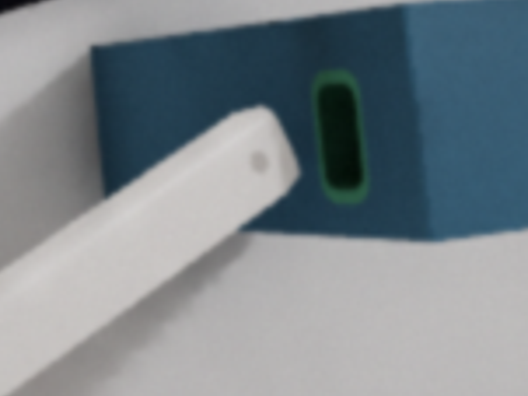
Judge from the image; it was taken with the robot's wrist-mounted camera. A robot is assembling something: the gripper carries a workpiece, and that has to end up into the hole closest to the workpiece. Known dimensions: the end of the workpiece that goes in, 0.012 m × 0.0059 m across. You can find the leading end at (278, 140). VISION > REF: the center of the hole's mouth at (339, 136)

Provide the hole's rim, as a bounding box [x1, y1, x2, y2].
[317, 82, 363, 190]

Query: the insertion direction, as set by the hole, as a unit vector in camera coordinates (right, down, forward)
[0.93, -0.06, 0.37]

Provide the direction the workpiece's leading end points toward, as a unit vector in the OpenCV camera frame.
[0.76, -0.41, 0.50]

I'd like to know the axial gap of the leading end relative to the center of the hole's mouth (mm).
10

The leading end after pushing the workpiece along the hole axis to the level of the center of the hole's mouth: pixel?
(338, 133)

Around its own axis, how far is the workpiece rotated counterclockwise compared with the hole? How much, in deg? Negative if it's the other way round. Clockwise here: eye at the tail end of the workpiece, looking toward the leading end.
2

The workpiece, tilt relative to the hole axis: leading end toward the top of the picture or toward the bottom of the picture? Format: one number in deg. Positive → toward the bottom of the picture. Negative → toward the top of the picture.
-22

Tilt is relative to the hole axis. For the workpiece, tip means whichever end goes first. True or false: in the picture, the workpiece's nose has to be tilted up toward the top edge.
False

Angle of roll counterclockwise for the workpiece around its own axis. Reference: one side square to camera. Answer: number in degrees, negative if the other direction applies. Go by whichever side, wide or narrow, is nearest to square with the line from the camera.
-19

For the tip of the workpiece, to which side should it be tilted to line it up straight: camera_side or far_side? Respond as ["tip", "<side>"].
["tip", "camera_side"]

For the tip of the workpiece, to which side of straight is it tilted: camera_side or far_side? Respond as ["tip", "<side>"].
["tip", "far_side"]
